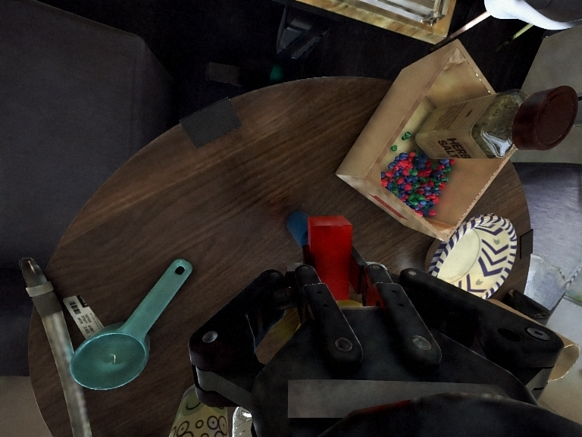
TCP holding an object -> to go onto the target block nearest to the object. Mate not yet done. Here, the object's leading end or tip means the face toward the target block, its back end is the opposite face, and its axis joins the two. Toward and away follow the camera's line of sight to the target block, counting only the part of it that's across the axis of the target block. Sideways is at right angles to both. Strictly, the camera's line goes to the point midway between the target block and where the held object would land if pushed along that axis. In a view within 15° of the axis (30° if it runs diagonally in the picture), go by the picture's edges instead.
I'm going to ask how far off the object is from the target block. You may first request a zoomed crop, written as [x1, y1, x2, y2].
[260, 200, 370, 310]
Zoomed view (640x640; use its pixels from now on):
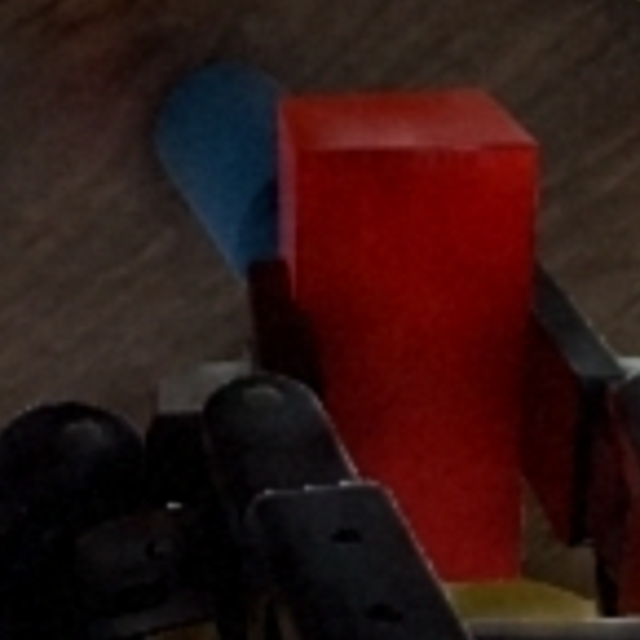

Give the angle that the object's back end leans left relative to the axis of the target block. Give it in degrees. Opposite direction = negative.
8

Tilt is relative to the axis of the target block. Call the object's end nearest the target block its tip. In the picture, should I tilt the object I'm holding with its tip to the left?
Yes

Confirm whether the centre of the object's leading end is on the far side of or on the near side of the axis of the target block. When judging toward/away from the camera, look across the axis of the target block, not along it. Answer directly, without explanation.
Far side

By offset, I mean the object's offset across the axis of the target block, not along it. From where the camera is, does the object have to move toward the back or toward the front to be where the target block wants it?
front

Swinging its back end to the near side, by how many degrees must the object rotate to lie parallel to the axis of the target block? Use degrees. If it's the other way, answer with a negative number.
-11

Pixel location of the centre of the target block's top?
(325, 242)

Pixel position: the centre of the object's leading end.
(378, 286)

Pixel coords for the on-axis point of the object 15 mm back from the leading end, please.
(396, 329)

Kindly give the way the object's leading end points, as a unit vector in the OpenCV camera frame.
[-0.01, -0.24, 0.97]

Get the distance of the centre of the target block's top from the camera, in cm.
19.2 cm

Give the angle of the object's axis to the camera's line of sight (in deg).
25 degrees

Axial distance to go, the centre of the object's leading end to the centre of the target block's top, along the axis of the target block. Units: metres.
0.0138 m

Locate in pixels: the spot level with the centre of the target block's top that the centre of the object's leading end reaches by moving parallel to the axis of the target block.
(345, 250)

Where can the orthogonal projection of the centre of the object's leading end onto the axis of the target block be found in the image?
(357, 278)
